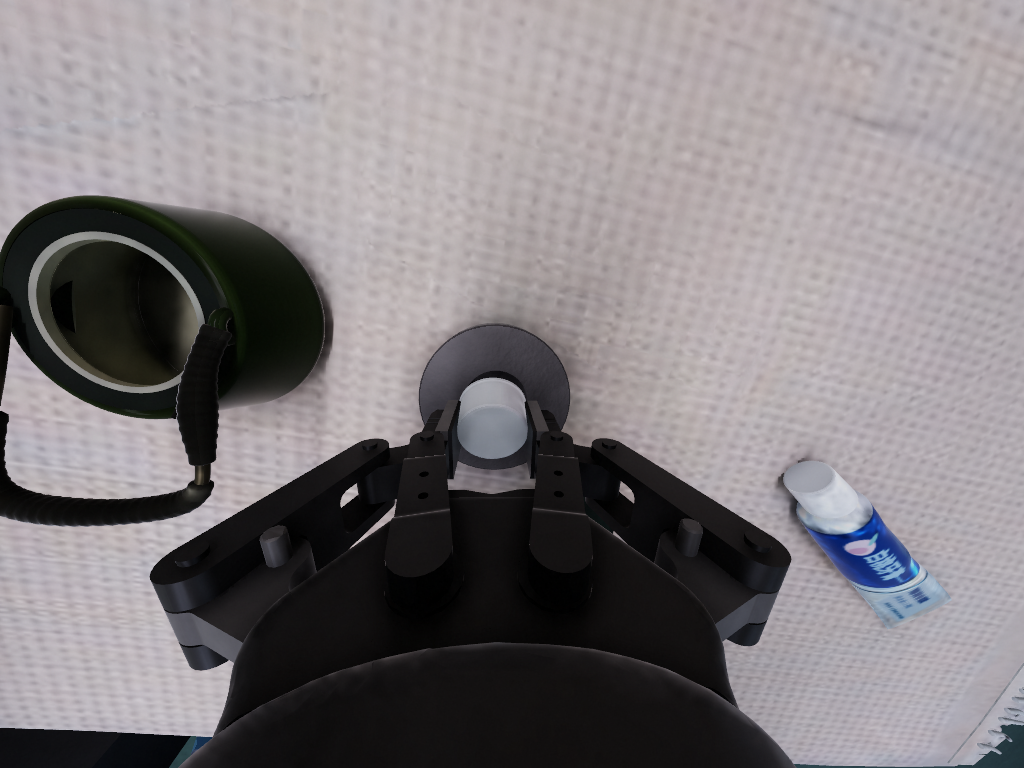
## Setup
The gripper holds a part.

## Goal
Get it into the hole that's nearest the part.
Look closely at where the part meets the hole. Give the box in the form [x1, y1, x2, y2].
[420, 330, 560, 470]
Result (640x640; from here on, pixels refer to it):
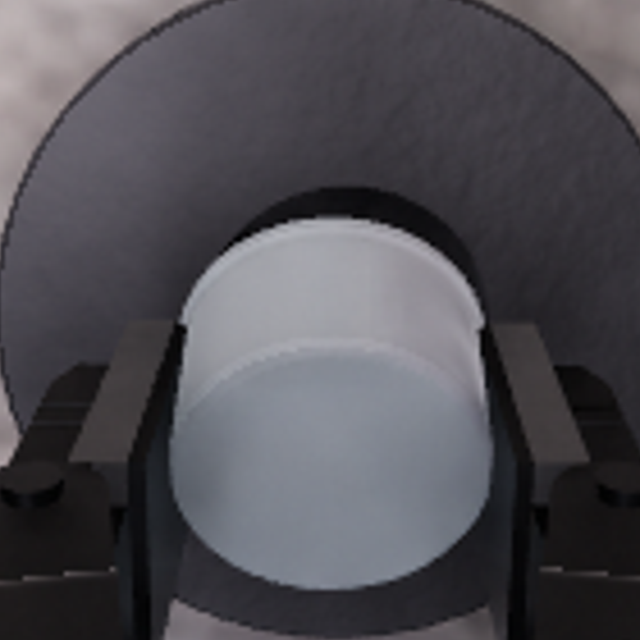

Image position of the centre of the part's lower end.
(333, 348)

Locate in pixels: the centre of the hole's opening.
(346, 327)

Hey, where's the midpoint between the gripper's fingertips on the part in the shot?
(333, 425)

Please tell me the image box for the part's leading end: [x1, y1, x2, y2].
[179, 216, 486, 466]

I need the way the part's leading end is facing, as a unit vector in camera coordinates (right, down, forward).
[-0.05, -0.53, 0.85]

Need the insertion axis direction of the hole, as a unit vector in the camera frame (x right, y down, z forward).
[-0.07, -0.24, 0.97]

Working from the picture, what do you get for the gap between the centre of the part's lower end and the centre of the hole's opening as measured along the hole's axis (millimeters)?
15 mm

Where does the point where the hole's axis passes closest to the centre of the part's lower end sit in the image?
(349, 365)

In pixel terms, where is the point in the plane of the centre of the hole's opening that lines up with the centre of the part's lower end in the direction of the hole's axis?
(332, 311)

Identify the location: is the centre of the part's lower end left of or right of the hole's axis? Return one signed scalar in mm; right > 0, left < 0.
-2

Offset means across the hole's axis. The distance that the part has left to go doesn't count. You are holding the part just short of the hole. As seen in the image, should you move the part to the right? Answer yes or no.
Yes

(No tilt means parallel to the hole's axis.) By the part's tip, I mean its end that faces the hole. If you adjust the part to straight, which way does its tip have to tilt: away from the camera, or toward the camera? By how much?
Away from the camera, 18 degrees

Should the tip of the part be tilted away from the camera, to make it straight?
Yes

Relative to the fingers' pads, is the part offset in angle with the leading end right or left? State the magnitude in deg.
0 deg

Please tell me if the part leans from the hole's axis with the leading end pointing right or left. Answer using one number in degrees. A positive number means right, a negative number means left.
2

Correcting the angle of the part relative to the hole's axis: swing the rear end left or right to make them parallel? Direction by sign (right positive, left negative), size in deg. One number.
2

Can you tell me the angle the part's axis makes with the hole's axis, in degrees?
18 deg
